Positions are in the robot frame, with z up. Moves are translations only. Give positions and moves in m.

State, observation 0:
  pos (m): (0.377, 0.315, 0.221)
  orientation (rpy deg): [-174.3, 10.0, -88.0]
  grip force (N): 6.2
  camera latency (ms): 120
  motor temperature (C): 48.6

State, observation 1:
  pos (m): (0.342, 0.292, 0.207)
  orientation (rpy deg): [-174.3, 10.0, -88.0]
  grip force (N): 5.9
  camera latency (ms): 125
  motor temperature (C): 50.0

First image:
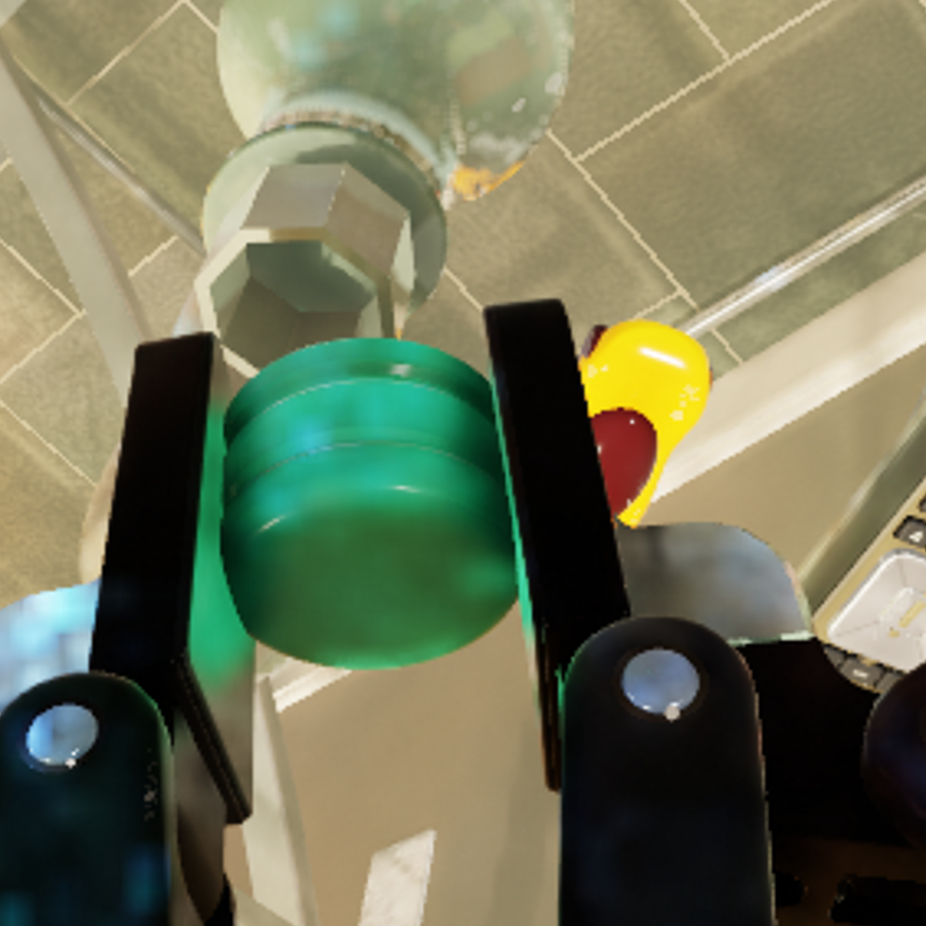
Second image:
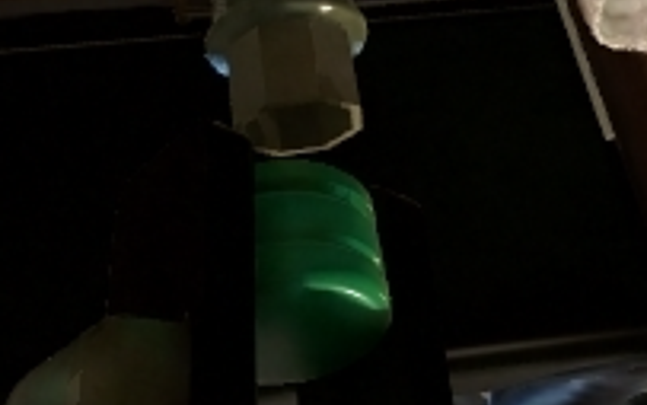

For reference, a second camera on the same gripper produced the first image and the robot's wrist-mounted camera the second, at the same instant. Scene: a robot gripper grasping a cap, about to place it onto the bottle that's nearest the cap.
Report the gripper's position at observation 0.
(0.377, 0.315, 0.221)
